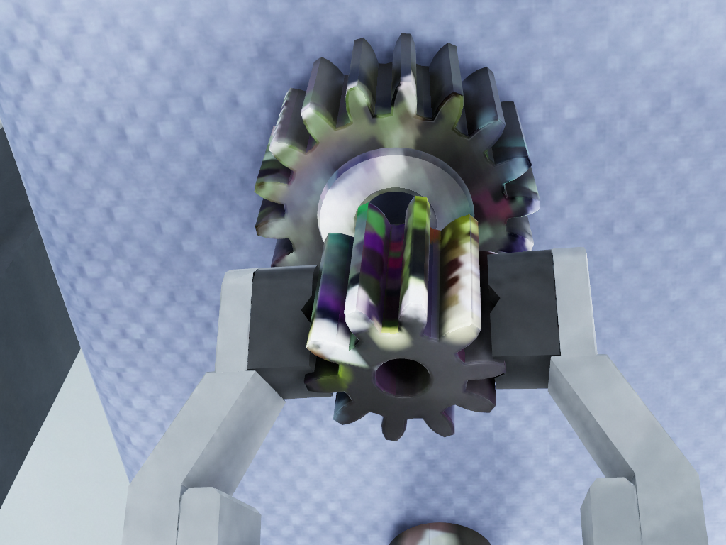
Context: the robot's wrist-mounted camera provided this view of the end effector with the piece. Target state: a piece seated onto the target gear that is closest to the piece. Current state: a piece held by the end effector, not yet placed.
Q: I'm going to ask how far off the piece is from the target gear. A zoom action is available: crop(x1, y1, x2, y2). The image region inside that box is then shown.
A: crop(270, 110, 630, 470)
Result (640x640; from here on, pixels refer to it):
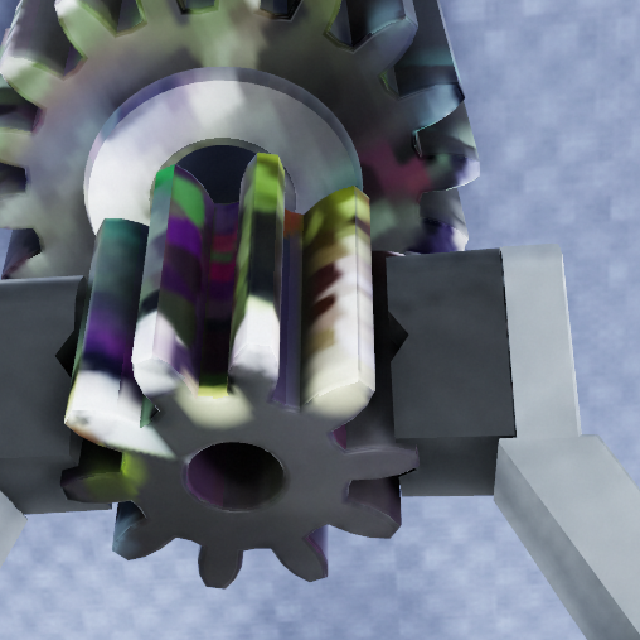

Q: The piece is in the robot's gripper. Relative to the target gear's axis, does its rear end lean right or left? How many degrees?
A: Left, 2.3°

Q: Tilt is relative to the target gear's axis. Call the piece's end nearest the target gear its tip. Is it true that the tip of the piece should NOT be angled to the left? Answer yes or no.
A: no

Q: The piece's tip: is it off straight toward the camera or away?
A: Toward, by 7.9°.

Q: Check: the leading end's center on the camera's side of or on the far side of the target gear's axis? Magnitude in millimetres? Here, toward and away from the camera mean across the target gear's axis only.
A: Far side, 3 mm

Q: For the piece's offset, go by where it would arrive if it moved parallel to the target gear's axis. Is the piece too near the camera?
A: No

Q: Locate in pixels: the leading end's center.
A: [247, 279]

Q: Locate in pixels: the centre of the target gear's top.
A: [222, 203]

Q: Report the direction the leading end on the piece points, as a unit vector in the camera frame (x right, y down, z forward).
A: [0.08, -0.66, 0.75]

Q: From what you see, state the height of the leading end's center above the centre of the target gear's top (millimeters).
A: 9 mm

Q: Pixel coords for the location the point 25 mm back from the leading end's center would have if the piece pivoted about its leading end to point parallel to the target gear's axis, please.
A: [247, 447]

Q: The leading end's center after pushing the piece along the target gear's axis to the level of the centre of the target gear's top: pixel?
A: [247, 231]
